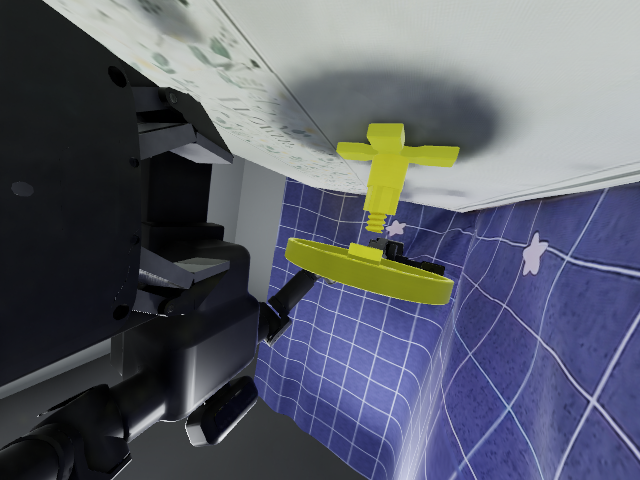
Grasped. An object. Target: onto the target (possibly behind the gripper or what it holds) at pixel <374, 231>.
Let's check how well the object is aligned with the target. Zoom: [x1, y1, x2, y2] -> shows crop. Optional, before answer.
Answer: [330, 200, 430, 300]
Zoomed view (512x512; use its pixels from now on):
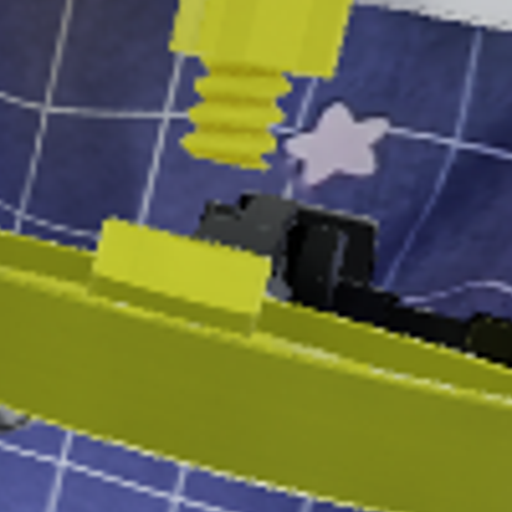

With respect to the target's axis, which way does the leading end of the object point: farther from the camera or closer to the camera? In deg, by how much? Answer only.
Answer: 8° farther

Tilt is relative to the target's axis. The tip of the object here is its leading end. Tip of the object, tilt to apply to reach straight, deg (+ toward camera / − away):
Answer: 8°

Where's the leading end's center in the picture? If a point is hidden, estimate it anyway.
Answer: (187, 237)

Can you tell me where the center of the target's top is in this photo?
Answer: (228, 161)

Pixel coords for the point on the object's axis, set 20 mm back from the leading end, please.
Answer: (167, 316)

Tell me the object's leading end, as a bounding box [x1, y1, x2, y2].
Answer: [106, 217, 272, 259]

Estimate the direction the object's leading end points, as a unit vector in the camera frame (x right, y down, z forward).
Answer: [0.24, -0.97, -0.03]

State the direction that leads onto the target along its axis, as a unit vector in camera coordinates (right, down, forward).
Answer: [0.19, -0.97, -0.16]

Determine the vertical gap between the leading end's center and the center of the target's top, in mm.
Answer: 20.3

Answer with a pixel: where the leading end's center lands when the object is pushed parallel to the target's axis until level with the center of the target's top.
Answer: (206, 157)
